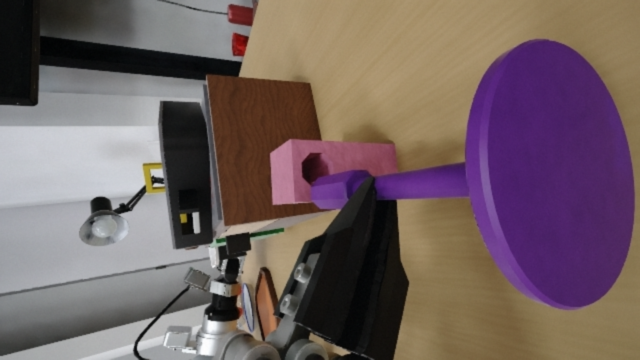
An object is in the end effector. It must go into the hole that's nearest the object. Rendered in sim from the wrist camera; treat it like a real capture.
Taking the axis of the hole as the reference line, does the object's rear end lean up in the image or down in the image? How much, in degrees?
down, 1°

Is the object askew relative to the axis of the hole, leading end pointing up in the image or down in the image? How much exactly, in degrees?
up, 1°

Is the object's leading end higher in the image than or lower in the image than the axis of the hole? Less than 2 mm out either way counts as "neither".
lower

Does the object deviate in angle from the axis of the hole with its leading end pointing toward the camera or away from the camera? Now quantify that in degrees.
away, 2°

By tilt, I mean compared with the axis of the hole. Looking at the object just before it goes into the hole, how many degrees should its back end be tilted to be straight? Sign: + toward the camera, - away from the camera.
-2°

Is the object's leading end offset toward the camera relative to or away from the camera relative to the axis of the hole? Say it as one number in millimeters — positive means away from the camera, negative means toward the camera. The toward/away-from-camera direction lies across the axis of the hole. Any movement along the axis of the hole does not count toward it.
-4
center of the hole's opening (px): (318, 169)
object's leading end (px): (324, 192)
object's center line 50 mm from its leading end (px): (375, 188)
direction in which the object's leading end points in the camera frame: [-0.41, 0.08, 0.91]
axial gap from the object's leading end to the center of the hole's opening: 10 mm
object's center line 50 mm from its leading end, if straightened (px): (378, 185)
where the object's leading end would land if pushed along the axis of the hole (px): (317, 194)
